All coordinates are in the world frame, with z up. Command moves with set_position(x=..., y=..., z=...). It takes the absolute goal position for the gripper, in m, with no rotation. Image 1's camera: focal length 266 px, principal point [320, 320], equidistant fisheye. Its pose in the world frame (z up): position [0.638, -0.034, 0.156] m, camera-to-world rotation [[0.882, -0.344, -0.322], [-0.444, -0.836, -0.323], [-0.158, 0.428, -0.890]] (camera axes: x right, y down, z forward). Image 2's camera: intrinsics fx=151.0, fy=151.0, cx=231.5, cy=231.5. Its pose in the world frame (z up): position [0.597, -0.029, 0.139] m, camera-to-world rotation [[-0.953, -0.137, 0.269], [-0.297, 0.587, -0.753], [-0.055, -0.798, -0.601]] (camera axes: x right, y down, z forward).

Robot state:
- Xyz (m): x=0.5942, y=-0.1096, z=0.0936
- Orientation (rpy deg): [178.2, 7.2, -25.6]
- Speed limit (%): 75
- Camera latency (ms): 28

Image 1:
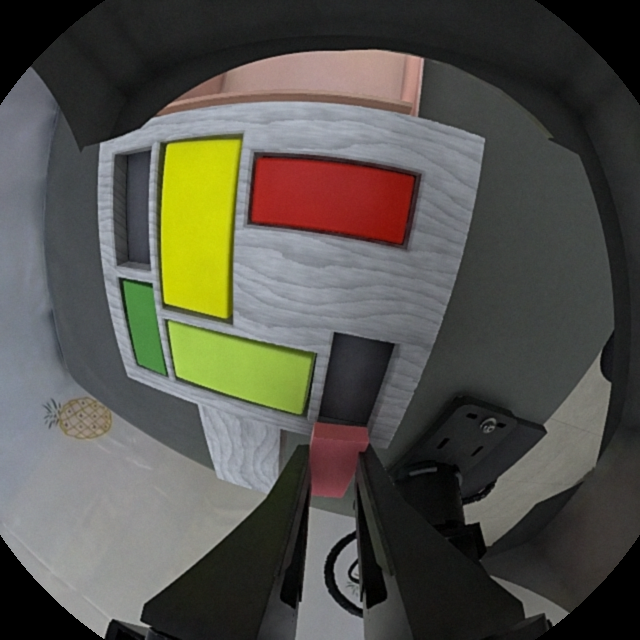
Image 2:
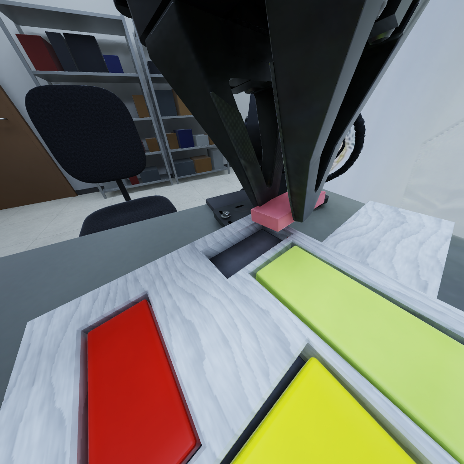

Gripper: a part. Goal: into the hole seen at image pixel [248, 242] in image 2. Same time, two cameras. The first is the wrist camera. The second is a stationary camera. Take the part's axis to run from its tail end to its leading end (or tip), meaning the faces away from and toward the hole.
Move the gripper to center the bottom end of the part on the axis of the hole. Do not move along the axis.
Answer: set_position(x=0.6131, y=-0.0857, z=0.0936)

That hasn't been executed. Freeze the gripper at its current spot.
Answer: set_position(x=0.5942, y=-0.1096, z=0.0936)
